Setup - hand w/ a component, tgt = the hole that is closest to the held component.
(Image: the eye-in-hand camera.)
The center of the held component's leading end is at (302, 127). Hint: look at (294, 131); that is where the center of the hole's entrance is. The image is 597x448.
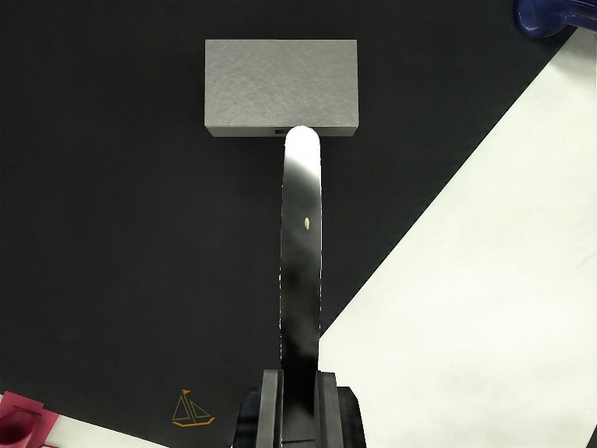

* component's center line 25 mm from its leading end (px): (301, 197)
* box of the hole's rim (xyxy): [274, 129, 314, 133]
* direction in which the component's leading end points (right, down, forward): [0.01, -1.00, -0.04]
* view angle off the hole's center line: 70°
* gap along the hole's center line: 1.2 mm
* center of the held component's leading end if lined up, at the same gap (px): (294, 134)
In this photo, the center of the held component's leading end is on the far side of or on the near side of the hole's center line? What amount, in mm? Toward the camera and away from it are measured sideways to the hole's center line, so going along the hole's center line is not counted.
7.9 mm to the near side
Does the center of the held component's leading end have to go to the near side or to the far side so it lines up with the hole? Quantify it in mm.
7.9 mm to the far side
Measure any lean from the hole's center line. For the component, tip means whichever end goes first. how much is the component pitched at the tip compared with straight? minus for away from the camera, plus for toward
+6°
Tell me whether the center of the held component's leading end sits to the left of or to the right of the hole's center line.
right
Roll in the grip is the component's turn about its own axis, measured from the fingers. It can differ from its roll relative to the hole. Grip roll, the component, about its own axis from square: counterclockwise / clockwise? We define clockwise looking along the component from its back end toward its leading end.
clockwise
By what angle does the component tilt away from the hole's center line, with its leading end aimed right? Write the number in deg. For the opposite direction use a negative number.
+1
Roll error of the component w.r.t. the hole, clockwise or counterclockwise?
clockwise
